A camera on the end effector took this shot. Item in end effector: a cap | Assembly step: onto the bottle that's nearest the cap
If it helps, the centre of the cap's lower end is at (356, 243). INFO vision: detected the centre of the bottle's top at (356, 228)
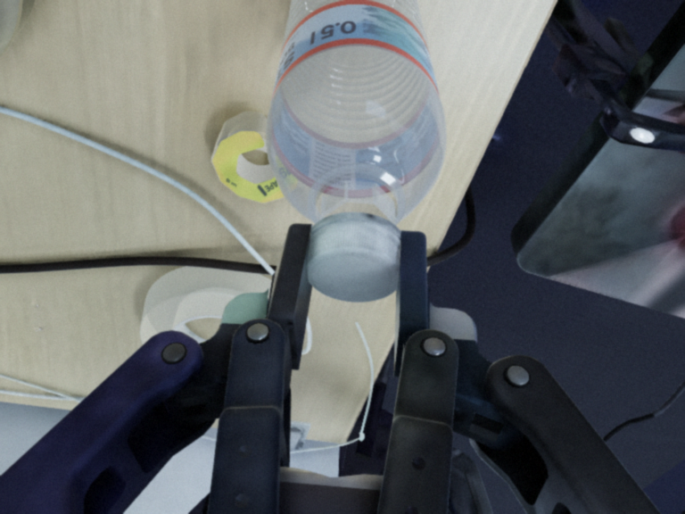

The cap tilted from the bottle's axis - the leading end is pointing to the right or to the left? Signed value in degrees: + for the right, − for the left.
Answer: 4
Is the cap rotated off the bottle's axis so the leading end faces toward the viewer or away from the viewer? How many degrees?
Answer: Toward, 10 deg
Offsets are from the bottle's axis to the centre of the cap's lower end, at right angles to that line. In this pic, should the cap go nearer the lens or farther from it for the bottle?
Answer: Nearer
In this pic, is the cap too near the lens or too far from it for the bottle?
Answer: Too far
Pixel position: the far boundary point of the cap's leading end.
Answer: (357, 271)
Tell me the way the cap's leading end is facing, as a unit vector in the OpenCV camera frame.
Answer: [0.08, -0.81, 0.58]
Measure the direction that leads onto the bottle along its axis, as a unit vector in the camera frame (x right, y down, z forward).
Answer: [0.01, -0.69, 0.72]
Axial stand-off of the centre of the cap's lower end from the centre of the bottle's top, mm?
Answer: 4.7 mm
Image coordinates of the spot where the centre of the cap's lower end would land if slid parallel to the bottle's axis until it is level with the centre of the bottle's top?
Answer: (356, 232)
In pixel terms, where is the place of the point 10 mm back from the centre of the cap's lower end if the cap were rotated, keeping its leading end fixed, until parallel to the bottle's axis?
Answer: (356, 267)
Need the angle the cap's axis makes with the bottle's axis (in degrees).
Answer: 11 deg
